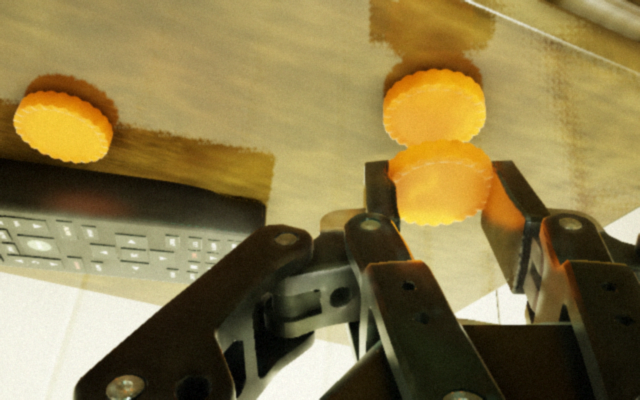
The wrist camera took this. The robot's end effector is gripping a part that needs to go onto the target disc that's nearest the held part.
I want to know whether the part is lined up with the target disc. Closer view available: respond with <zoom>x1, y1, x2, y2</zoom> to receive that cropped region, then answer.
<zoom>320, 10, 550, 240</zoom>
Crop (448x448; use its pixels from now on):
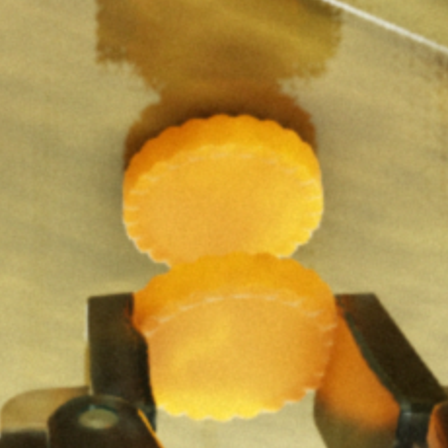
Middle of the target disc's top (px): (221, 215)
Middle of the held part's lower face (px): (226, 323)
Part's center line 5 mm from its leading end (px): (230, 349)
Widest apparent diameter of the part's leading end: 217 px
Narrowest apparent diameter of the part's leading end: 135 px
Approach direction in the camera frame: [0.07, -0.84, 0.54]
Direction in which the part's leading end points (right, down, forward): [0.01, -0.79, 0.61]
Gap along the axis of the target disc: 22.7 mm
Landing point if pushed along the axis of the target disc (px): (221, 208)
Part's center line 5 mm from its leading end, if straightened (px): (227, 350)

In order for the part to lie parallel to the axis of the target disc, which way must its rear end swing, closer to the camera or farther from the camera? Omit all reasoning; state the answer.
Farther

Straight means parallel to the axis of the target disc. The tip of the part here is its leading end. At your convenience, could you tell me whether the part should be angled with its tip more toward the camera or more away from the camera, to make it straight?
Toward

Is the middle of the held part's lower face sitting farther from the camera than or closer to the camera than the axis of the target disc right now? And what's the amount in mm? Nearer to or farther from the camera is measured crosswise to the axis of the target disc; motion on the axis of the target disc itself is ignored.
1.8 mm closer

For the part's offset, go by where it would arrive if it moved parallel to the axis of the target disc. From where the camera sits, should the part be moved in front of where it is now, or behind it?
behind

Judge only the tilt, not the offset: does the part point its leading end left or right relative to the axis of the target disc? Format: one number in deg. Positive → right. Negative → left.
-4

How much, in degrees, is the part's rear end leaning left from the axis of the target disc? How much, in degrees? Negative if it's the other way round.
-4
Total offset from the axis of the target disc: 1.8 mm
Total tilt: 6 degrees
